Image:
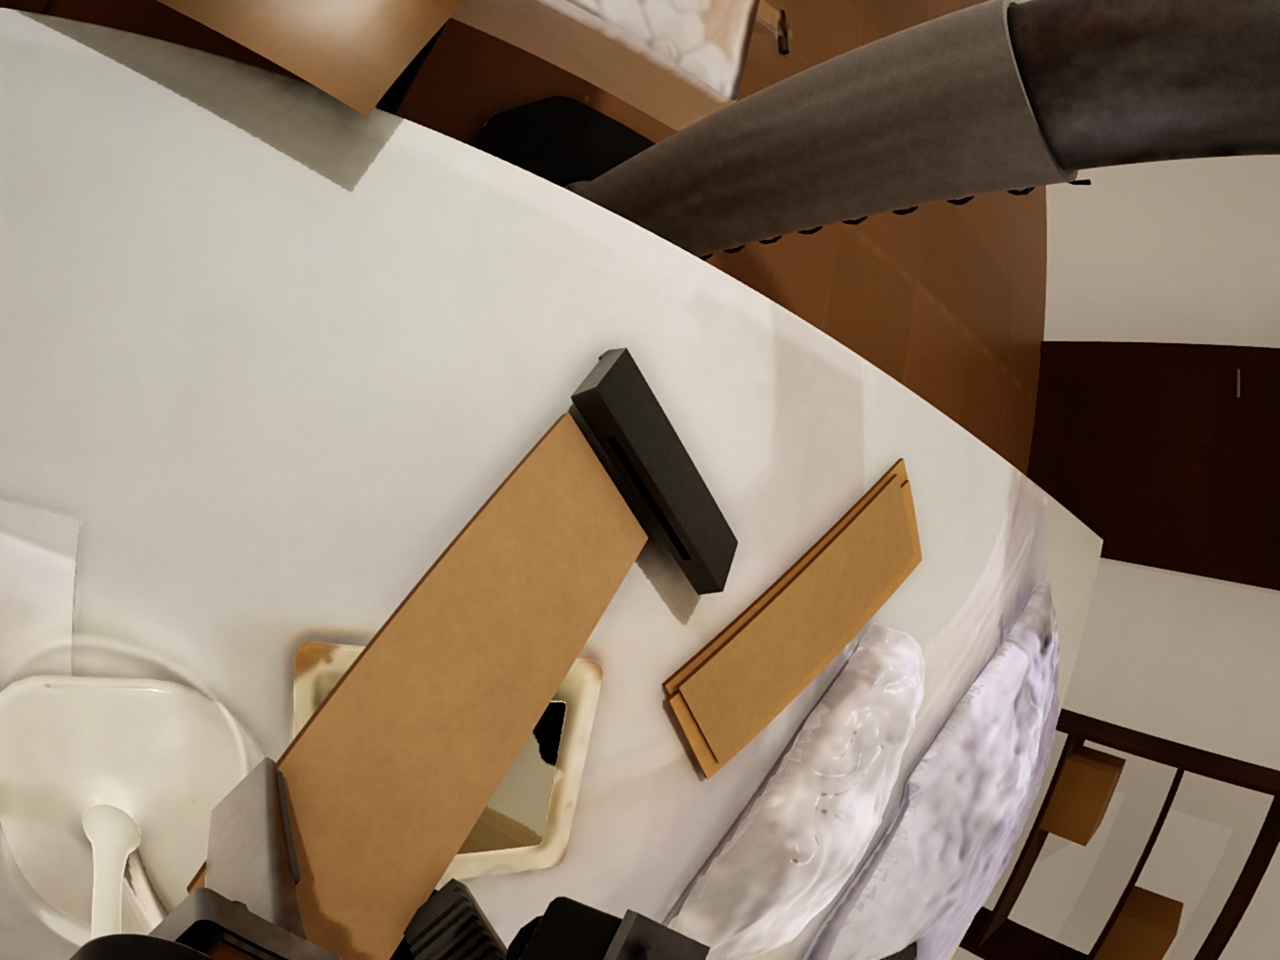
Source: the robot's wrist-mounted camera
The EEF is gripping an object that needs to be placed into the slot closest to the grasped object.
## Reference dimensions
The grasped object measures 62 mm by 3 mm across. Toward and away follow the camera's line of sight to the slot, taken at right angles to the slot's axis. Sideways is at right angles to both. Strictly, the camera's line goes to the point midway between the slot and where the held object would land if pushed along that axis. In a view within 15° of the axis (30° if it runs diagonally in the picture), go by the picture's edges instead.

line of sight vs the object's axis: 51°
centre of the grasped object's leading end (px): x=607, y=478
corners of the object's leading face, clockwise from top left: x=563, y=413, x=568, y=412, x=648, y=537, x=642, y=538
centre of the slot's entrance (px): x=651, y=502
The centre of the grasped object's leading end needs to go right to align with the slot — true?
yes
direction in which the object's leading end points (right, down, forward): [0.42, -0.63, 0.66]
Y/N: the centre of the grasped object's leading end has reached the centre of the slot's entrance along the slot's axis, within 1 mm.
yes
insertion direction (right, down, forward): [0.32, -0.61, 0.72]
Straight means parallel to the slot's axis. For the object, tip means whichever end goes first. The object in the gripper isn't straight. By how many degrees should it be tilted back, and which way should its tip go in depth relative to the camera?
5°, tip away from the camera
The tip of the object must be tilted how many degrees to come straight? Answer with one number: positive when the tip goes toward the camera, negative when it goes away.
-5°
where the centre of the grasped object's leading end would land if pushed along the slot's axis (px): x=608, y=477
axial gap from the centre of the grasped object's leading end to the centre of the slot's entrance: 1 mm
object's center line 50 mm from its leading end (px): x=539, y=574
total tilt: 7°
